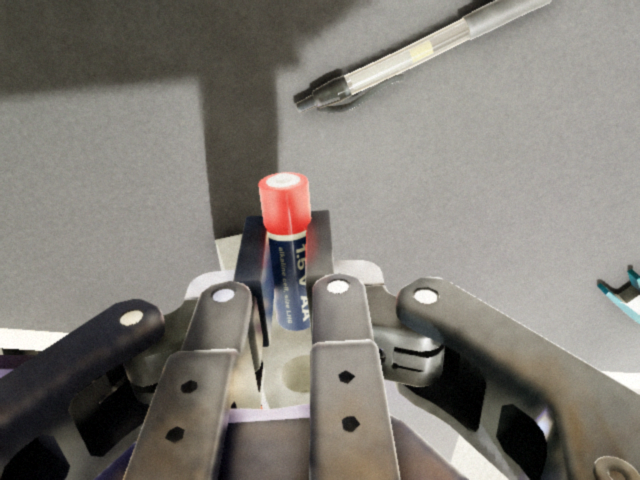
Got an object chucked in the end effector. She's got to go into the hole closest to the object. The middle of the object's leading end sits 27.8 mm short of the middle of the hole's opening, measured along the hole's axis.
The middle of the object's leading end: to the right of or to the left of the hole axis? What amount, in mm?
0.6 mm left
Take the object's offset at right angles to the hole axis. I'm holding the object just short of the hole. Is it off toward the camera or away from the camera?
It's off toward the camera.
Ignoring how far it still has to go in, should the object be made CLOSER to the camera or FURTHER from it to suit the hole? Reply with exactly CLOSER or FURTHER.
FURTHER
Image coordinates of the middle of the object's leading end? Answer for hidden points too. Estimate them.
(297, 318)
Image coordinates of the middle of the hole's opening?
(305, 373)
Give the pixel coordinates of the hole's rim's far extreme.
(303, 355)
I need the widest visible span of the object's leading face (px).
42
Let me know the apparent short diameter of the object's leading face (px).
26
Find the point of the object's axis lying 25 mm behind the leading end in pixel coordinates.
(291, 254)
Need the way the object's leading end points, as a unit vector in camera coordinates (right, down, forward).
[0.06, 0.87, 0.49]
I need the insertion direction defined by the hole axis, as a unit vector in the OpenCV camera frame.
[0.06, 0.86, 0.51]
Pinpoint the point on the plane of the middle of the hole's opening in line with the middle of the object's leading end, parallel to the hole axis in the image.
(304, 377)
